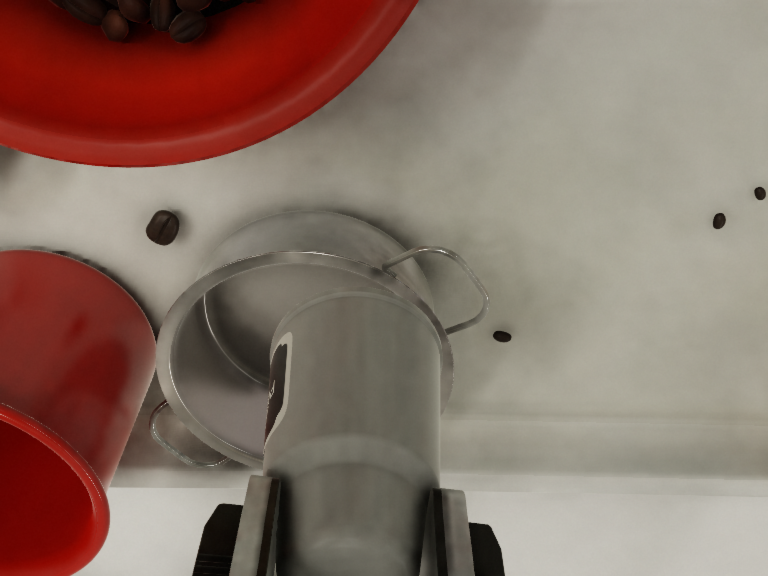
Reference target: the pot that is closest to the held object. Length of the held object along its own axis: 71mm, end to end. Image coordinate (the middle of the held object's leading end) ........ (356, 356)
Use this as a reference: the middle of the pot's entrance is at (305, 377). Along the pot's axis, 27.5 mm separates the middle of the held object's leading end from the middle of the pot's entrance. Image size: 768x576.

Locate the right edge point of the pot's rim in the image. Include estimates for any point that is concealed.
(439, 388)

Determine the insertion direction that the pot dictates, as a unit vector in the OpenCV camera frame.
[0.00, -0.57, 0.82]

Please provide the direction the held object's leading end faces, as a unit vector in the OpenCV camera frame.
[-0.01, -0.55, 0.83]

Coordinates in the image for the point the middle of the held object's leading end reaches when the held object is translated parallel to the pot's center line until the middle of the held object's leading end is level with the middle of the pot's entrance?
(359, 298)

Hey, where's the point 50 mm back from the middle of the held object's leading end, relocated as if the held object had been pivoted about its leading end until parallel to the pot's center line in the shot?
(350, 504)

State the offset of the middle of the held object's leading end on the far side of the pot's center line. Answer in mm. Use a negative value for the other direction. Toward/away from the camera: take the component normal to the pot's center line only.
-34.2

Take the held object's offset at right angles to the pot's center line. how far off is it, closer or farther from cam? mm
closer, 34.2 mm

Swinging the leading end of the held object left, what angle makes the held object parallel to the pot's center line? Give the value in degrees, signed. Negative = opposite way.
0.0

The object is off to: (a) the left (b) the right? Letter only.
b

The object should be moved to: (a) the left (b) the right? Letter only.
a

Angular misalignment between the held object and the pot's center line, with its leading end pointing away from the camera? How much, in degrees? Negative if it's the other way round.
+0.9
